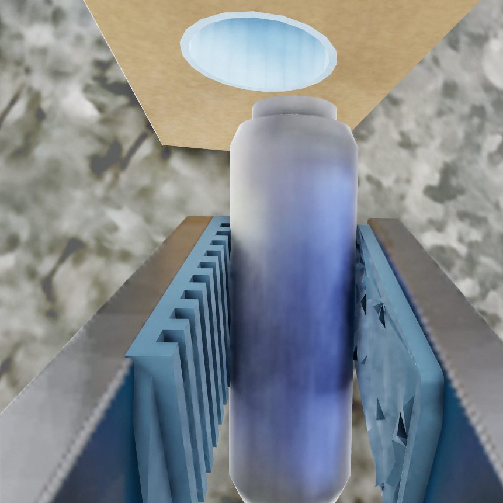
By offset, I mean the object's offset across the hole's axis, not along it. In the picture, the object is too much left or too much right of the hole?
Too much right
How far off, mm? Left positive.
-6 mm
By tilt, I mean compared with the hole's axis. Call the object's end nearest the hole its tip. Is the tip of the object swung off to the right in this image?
No.
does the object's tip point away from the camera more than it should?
no
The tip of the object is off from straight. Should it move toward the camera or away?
away
